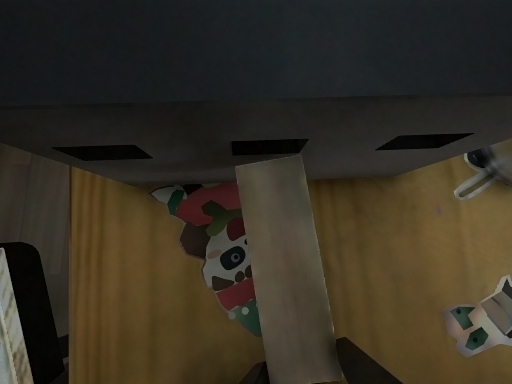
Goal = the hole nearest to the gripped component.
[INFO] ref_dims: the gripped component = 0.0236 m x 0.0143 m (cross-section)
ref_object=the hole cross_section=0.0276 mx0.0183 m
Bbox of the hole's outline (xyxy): [228, 138, 309, 155]
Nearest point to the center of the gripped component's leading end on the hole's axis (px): (268, 163)
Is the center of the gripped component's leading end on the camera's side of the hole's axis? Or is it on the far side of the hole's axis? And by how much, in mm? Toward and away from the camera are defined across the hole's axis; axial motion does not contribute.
0.3 mm to the camera's side
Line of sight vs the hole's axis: 73°
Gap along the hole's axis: 6.1 mm
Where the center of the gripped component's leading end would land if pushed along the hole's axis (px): (267, 147)
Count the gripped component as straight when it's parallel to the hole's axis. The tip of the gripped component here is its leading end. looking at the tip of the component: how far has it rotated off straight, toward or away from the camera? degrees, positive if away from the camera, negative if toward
-3°
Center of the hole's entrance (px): (267, 147)
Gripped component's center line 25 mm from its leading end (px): (280, 230)
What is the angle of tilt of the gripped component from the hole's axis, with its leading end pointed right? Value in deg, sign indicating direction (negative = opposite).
-7
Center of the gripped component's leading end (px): (268, 163)
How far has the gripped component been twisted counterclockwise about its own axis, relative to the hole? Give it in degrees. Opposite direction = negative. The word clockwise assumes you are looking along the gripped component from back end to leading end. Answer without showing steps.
7
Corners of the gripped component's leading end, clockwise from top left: (234, 165), (301, 153), (298, 161), (240, 171)
